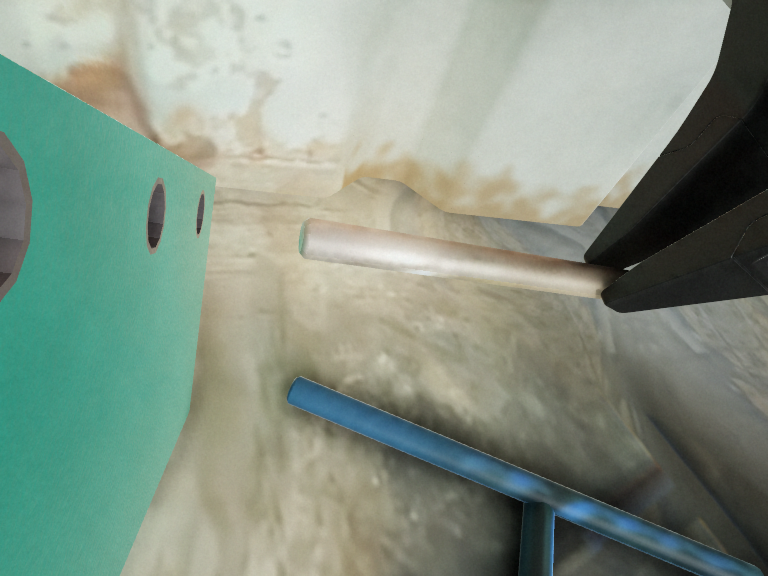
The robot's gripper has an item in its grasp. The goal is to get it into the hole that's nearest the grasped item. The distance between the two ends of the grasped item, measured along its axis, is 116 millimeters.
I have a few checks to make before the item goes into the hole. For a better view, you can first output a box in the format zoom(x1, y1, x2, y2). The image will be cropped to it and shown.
zoom(110, 40, 520, 450)
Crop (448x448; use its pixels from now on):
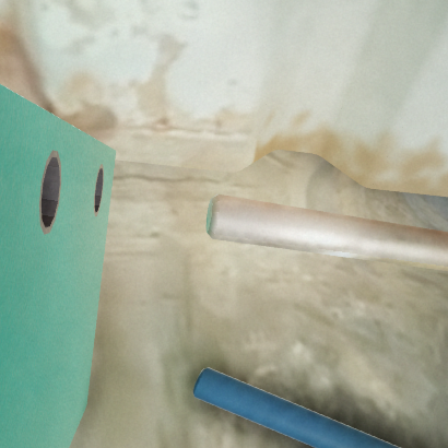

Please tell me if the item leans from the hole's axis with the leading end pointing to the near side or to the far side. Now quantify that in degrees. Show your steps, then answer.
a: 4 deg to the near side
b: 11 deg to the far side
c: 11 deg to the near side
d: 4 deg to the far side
If it were straight, the item would be seen about 94° from end-on
It's seen about 98° from end-on
Its rear end leans 98 - 94 = 4° to the far side, so its leading end points to the near side
So: a

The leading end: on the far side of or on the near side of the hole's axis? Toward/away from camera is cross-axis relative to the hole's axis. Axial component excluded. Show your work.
Leading end at (209,215), hole at (51,192)
Gap along the axis ≈ 30.3 mm
Pushed straight in, it lands at (59,192)
Its miss has a component of 8.4 px to the far side
Scale that way ≈ 1.17 px/mm
Offset = 8.4 / 1.17 = 7.2 mm
So: far side
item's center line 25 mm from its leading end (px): (315,231)
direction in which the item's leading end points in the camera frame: [-0.94, -0.12, -0.32]
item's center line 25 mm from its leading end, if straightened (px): (318,232)
